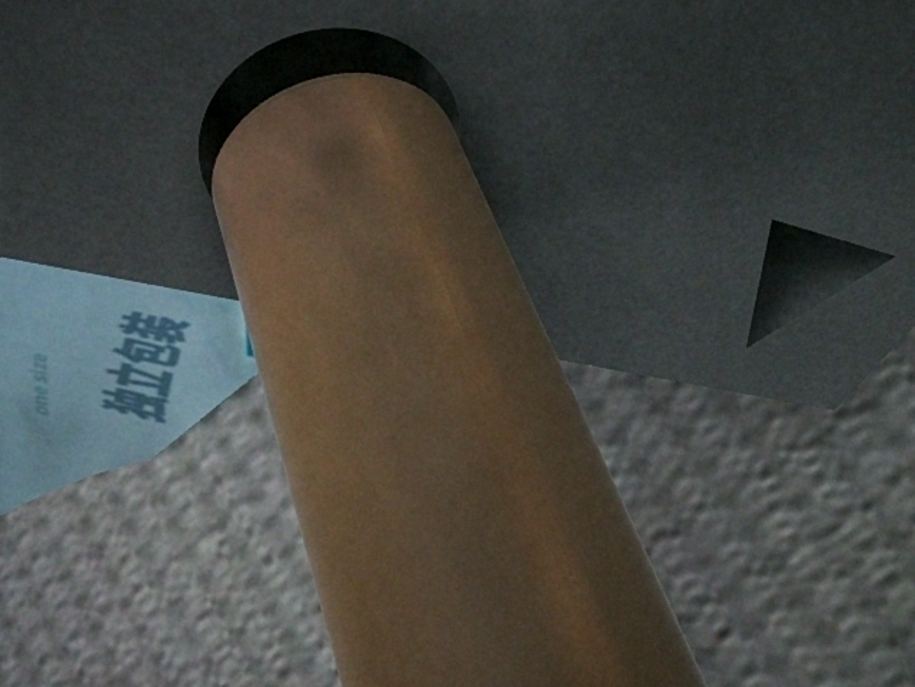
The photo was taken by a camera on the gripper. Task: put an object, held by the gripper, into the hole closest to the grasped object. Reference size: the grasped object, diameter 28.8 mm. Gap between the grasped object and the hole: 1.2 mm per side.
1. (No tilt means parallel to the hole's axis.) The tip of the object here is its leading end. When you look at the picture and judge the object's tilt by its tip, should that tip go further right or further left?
The tip should go further right.
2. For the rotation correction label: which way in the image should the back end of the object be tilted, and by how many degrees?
Left, 3°
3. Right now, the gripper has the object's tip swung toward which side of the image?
Left
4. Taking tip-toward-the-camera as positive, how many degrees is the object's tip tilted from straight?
12 degrees
